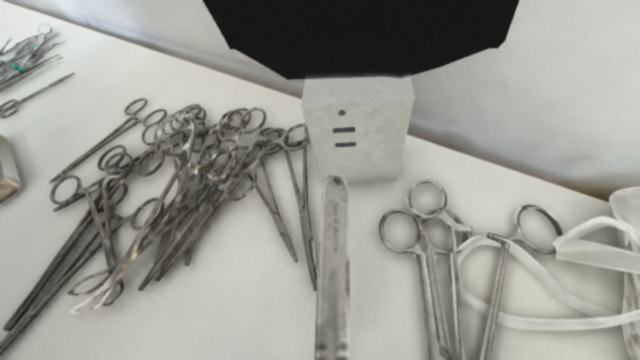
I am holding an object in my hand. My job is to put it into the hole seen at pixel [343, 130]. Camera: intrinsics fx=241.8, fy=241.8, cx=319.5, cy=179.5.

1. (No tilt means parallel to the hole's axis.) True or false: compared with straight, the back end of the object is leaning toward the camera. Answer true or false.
true
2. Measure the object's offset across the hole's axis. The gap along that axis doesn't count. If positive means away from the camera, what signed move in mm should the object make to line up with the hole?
+2.6 mm
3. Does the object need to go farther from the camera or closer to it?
Farther from the camera, by 2.6 mm.
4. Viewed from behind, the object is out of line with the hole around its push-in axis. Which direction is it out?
Clockwise
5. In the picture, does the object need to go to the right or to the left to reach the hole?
It needs to go to the right.
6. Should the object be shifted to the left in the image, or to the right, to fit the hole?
It should be shifted to the right.
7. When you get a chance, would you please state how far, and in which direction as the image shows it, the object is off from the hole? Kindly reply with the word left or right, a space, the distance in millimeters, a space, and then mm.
left 3.8 mm
